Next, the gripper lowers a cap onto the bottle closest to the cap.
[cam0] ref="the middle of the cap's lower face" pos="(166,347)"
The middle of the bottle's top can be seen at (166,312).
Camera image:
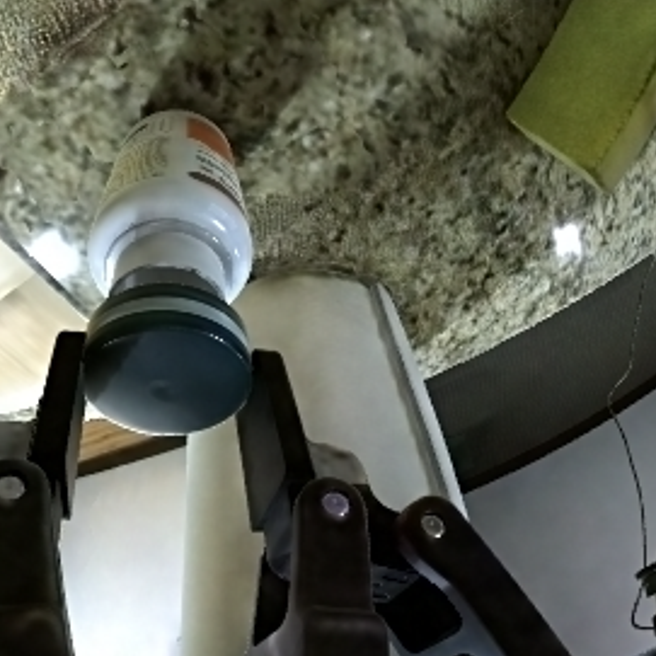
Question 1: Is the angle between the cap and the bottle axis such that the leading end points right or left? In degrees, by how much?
0°
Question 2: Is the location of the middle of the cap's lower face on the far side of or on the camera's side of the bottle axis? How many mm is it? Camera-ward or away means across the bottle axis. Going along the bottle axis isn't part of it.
Far side, 1.6 mm
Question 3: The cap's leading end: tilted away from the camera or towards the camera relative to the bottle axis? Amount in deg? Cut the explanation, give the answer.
Away, 1°
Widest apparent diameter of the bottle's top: 121 px
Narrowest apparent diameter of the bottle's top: 91 px
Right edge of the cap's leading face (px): (247,351)
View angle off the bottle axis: 42°
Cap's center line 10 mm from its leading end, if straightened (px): (164,378)
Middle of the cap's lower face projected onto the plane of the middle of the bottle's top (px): (168,316)
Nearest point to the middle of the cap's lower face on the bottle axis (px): (164,342)
